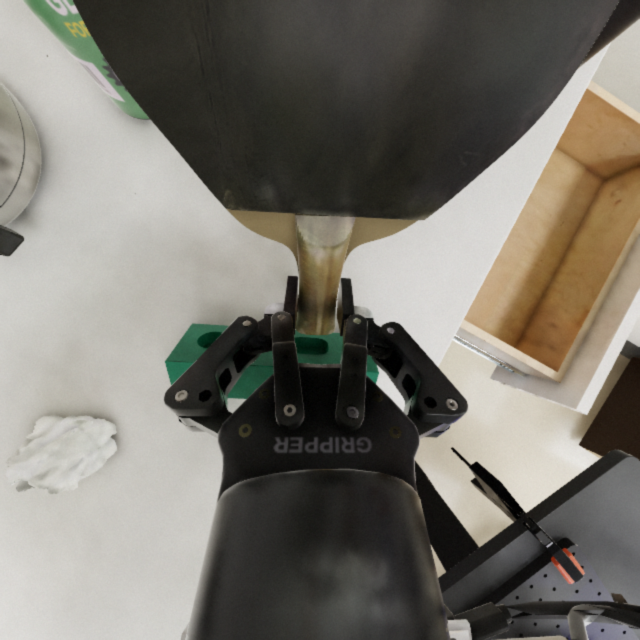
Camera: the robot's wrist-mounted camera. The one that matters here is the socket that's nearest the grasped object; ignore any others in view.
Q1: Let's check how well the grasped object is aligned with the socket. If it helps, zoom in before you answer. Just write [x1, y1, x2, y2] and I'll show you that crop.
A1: [240, 160, 450, 370]
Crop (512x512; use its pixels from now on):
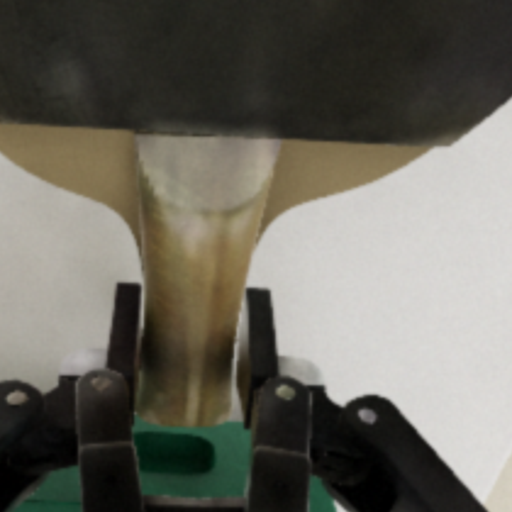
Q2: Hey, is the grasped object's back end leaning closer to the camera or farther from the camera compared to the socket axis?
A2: closer
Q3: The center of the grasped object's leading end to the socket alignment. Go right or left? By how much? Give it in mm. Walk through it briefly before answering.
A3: Leading end at (181, 401), socket at (166, 452)
Gap along the axis ≈ 20.7 mm
Pushed straight in, it lands at (176, 452)
Its miss has a component of 9.4 px right
Scale that way ≈ 2.9 px/mm
Offset = 9.4 / 2.9 = 3.2 mm
Final answer: left, 3.2 mm
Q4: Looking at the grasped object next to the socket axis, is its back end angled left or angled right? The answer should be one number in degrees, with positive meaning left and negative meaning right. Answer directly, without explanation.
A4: 0
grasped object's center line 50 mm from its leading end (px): (193, 295)
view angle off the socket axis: 53°
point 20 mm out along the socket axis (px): (171, 403)
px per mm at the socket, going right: 2.9
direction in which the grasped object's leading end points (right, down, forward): [-0.08, 0.58, 0.81]
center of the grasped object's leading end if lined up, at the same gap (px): (171, 401)
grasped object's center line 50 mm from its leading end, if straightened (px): (197, 255)
